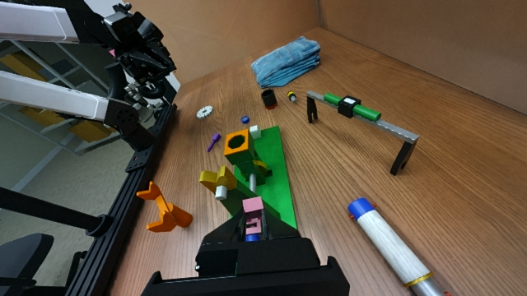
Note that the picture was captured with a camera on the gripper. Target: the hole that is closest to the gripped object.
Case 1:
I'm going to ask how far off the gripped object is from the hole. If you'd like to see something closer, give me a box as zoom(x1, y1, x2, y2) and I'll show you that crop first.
zoom(190, 170, 290, 270)
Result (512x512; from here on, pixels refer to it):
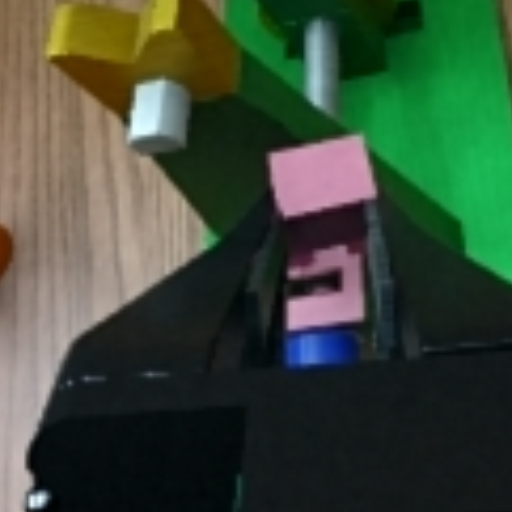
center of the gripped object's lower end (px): [330, 254]
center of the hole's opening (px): [303, 285]
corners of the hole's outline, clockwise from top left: [266, 280], [341, 268], [341, 291], [266, 303]
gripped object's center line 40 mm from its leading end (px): [323, 184]
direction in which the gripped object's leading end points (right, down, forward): [0.00, 0.69, 0.73]
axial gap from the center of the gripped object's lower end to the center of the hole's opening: 15.5 mm
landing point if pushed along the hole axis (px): [351, 274]
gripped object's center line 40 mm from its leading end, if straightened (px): [263, 193]
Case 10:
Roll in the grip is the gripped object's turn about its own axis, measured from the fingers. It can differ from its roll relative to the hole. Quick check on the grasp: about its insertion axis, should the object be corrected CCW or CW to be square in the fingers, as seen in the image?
CW
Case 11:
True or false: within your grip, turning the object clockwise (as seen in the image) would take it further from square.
False
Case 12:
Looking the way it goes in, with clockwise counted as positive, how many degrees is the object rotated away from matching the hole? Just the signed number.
-11
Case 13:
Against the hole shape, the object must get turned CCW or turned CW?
CW
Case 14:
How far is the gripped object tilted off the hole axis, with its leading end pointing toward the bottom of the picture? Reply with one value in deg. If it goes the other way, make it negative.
1
